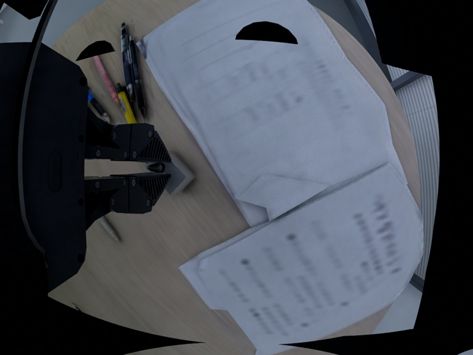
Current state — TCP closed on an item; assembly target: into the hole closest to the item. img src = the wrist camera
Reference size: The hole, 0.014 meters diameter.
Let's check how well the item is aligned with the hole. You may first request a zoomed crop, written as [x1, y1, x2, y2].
[100, 110, 200, 210]
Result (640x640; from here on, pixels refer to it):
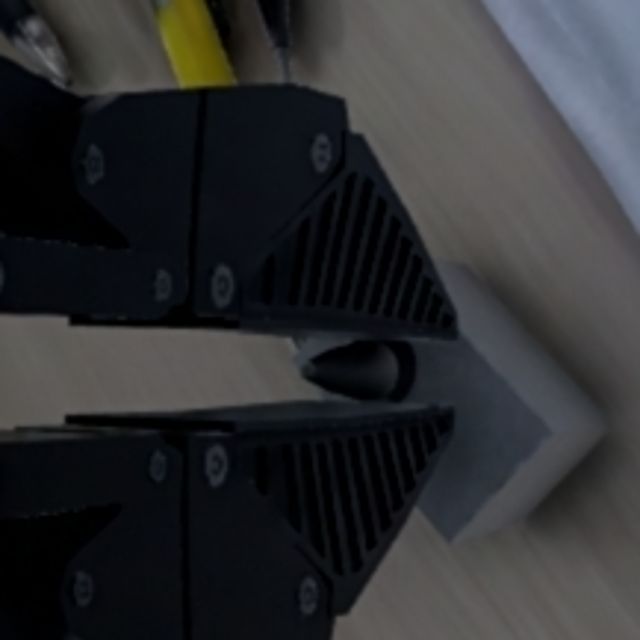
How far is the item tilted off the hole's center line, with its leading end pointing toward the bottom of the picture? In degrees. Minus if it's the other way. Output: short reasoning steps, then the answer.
Leading end at (372, 371)
20 mm back along its center line: (306, 370)
If it were straight, that would be at (312, 370)
The difference has a component of 0.3 px toward the top of the picture
At about 7.05 px/mm, that's 0.3 / 7.05 = 0.0 mm
Its back end leans asin(0.0 / 20) = 0° that way
Answer: 0
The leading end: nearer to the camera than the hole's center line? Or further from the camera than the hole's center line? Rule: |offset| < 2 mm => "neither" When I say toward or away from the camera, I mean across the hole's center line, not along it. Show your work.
Leading end at (372, 371), hole at (379, 367)
Gap along the axis ≈ 15.9 mm
Pushed straight in, it lands at (413, 371)
Its miss has a component of 33.8 px nearer to the camera
Scale that way ≈ 5.3 px/mm
Offset = 33.8 / 5.3 = 6.4 mm
Answer: Nearer
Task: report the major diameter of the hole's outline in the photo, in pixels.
84 px
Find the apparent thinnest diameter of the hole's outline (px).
73 px
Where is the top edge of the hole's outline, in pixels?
(380, 325)
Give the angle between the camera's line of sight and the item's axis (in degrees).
29°
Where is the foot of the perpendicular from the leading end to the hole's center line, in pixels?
(336, 367)
